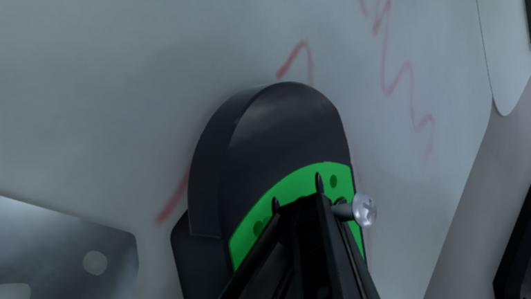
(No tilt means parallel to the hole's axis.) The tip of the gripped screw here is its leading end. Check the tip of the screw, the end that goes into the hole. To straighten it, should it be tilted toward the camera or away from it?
Toward the camera
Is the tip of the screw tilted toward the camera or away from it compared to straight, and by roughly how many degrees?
Away from the camera, 9.1°
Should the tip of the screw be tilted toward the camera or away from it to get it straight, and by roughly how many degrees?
Toward the camera, 9.1°
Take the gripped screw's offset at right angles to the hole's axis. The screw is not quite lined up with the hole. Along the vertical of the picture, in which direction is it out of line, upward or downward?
Upward
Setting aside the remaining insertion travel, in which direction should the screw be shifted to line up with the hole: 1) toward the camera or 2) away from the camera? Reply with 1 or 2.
2
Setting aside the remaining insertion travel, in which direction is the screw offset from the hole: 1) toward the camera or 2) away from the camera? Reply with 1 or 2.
1
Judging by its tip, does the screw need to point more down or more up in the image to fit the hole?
up
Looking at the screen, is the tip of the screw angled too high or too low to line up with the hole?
Too low
